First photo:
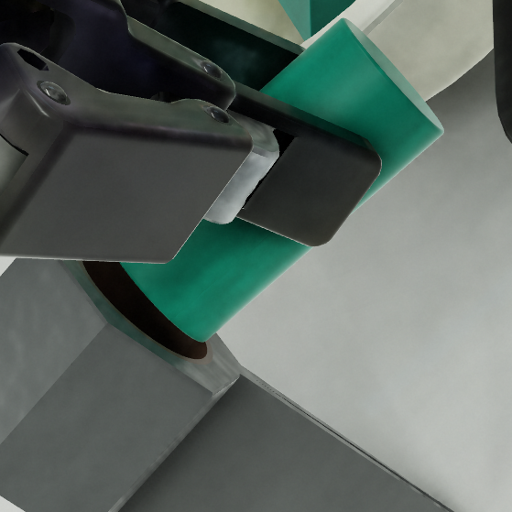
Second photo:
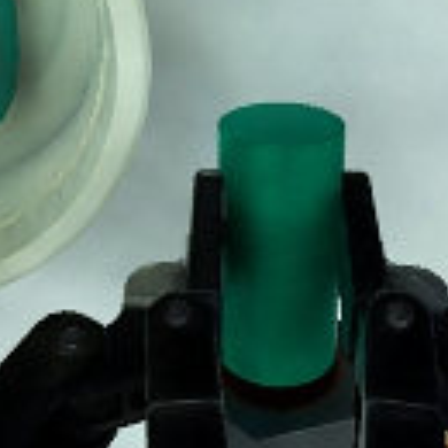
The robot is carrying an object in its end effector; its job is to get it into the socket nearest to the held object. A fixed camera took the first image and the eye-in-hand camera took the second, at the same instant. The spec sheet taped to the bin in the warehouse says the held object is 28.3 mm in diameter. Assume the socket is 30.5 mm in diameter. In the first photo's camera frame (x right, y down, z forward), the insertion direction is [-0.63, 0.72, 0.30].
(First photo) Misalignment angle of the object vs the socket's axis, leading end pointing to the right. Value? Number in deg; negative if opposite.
-7
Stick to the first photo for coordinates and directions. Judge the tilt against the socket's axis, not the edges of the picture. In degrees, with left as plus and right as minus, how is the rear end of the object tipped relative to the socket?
-7°
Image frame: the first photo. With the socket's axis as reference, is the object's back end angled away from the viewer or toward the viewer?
away
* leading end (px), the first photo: [153, 285]
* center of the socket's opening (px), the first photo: [144, 302]
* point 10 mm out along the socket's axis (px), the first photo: [178, 263]
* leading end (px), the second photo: [277, 350]
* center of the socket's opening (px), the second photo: [278, 359]
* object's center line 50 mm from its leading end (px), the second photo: [281, 161]
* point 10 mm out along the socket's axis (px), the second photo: [279, 328]
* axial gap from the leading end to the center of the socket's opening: 3.6 mm
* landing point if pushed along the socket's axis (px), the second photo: [276, 360]
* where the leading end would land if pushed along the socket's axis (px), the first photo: [141, 299]
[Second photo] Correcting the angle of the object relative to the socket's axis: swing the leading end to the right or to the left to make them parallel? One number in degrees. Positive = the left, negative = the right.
1
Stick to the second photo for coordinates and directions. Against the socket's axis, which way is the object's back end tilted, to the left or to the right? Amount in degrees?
left, 1°
